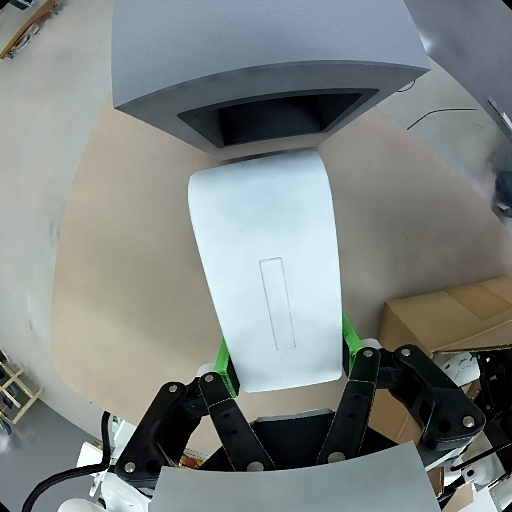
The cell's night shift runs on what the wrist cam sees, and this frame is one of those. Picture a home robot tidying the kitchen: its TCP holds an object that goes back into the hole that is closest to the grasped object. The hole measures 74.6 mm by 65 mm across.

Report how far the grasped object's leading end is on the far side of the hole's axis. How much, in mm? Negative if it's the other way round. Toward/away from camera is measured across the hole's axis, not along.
8.3

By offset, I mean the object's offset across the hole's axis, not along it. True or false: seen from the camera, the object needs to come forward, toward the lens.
True

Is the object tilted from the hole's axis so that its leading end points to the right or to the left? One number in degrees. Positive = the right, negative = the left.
-1

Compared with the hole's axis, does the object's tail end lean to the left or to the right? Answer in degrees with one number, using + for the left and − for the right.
-1

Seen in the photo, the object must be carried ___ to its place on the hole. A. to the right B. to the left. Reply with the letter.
A

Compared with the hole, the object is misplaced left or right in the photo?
Left

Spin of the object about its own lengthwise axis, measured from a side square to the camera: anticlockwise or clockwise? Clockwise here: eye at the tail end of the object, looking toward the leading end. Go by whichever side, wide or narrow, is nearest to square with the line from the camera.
anticlockwise
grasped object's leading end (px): (254,161)
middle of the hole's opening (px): (276,122)
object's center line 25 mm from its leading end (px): (262,206)
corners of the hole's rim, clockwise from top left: (192,115), (364,93), (321,131), (224,145)
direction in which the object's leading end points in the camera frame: [-0.19, -0.94, -0.29]
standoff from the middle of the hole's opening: 17.3 mm
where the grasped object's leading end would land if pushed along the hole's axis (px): (248,131)
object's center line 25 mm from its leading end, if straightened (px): (261,206)
